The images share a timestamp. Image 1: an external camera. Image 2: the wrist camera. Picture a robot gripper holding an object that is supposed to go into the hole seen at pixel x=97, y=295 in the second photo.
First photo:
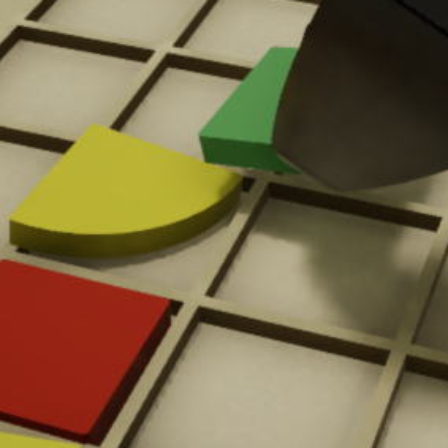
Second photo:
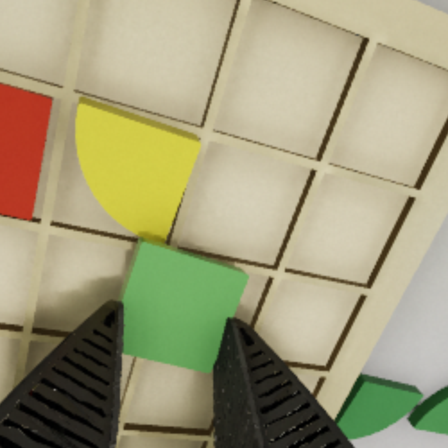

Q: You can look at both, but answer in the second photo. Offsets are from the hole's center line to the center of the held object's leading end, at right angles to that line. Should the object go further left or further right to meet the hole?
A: left
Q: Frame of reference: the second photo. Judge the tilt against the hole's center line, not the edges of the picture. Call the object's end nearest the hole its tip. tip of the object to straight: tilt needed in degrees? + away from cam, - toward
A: -9°
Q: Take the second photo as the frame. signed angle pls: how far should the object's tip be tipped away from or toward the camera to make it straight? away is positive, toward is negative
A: -9°
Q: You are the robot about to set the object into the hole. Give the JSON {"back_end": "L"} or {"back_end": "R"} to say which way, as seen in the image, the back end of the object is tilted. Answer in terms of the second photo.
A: {"back_end": "R"}
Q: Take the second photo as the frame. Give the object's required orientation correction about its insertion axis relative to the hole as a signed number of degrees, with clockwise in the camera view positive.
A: -6°
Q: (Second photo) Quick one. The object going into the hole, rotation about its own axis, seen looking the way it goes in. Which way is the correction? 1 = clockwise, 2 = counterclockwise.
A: 2
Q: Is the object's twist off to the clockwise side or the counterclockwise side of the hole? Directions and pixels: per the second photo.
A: clockwise
